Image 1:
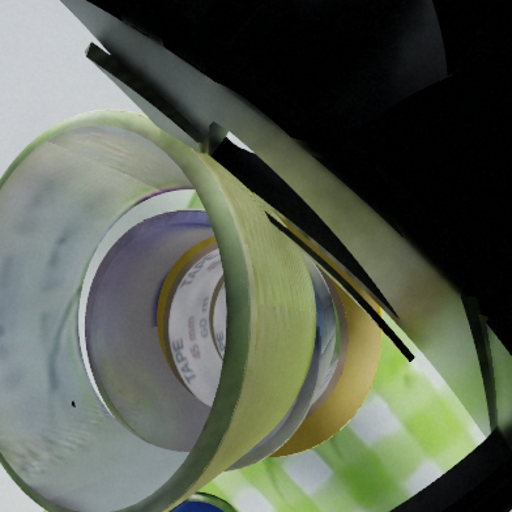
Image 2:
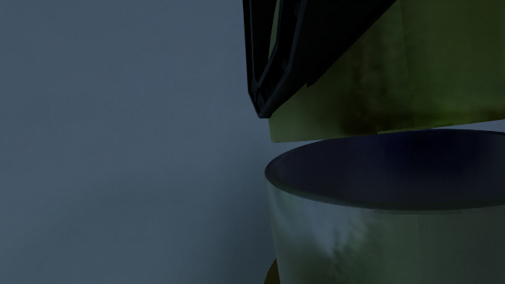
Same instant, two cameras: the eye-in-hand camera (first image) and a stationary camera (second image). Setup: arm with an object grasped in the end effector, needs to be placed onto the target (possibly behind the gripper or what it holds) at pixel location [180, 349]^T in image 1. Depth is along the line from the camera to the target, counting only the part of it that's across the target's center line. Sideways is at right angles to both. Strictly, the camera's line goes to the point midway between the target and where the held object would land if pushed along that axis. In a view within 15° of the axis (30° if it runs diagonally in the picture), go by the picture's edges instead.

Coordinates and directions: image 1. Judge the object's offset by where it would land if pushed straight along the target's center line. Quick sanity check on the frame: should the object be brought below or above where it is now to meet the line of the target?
Below

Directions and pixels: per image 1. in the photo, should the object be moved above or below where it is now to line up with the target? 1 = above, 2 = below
2

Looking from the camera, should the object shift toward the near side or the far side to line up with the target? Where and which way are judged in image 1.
Far side

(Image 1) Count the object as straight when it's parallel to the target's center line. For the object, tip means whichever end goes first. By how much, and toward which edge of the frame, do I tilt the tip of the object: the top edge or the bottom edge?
9° toward the top edge

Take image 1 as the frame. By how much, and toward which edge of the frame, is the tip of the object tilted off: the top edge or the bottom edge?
9° toward the bottom edge
